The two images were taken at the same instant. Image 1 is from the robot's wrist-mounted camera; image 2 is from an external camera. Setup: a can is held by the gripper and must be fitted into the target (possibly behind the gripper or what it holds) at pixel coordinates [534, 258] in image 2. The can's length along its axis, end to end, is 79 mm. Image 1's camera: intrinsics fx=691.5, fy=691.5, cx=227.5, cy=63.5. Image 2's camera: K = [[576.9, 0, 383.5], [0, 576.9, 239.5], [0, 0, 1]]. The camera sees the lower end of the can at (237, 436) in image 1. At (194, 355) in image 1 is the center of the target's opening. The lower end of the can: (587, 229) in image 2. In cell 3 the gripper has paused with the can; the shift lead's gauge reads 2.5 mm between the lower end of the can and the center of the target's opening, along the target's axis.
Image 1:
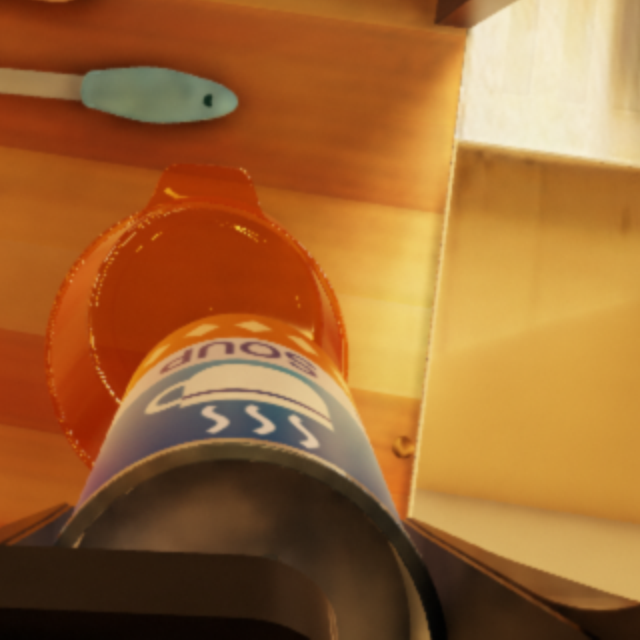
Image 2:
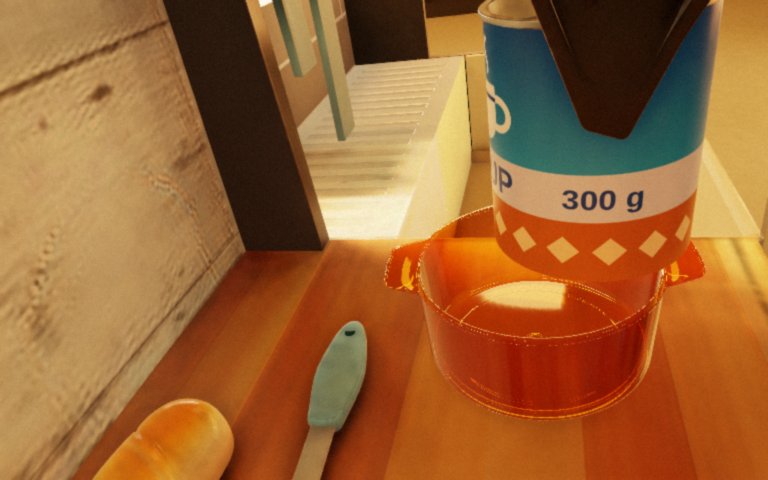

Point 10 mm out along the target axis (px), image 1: (191, 368)
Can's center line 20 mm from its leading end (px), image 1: (237, 474)
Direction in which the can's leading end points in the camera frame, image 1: [0.02, 0.08, 1.00]
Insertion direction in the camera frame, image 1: [0.04, 0.08, 1.00]
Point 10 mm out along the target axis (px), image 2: (533, 234)
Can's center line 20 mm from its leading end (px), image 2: (589, 178)
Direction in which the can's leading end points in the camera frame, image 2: [0.15, 0.85, 0.50]
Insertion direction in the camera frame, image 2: [0.15, 0.84, 0.52]
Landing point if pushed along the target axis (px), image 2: (587, 235)
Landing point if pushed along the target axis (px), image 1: (238, 432)
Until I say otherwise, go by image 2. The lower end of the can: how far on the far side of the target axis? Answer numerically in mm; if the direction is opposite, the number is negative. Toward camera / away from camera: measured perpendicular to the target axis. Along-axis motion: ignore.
15.4
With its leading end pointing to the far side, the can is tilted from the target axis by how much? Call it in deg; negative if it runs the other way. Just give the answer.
-1
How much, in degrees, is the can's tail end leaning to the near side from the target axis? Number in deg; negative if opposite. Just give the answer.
-1
